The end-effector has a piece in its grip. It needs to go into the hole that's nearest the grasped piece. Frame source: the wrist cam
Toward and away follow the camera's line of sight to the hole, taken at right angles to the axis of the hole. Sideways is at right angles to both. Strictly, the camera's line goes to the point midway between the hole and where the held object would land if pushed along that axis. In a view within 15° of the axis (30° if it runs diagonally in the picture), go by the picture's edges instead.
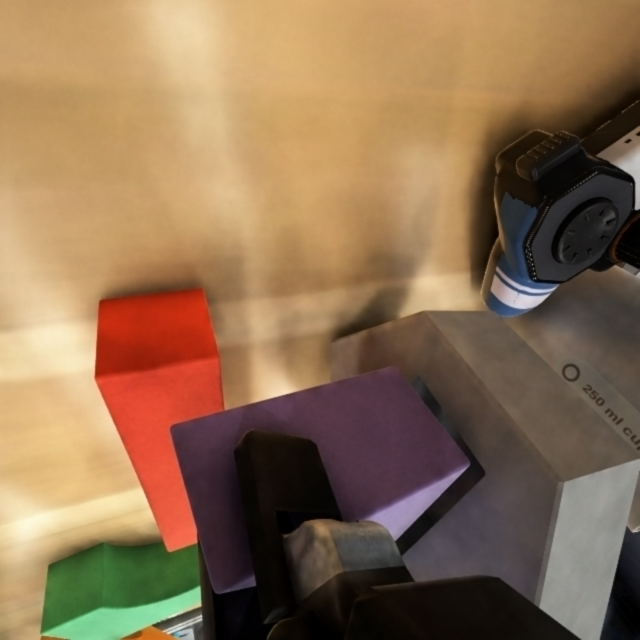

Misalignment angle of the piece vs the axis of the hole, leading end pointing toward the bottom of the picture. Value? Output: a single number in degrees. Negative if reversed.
-9

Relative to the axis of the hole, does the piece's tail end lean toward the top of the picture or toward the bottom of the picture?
Down

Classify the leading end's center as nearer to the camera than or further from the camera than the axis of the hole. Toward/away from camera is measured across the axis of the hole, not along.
Nearer

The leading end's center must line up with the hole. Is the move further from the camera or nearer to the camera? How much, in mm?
Further, 4 mm

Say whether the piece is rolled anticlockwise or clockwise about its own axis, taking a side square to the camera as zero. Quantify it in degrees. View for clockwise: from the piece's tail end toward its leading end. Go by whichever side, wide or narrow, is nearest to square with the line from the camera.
Anticlockwise, 17°

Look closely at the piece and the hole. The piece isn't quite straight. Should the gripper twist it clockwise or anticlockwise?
anticlockwise

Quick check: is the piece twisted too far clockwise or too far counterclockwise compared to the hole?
clockwise
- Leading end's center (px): [388, 467]
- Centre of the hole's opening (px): [401, 478]
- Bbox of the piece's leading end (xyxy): [335, 363, 474, 556]
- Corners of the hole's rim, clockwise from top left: [418, 373], [486, 473], [386, 571], [349, 481]
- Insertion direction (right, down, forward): [0.90, -0.01, 0.45]
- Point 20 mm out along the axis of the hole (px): [357, 488]
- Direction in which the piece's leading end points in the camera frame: [0.85, -0.14, 0.50]
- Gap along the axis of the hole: 8 mm
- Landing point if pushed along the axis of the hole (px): [404, 464]
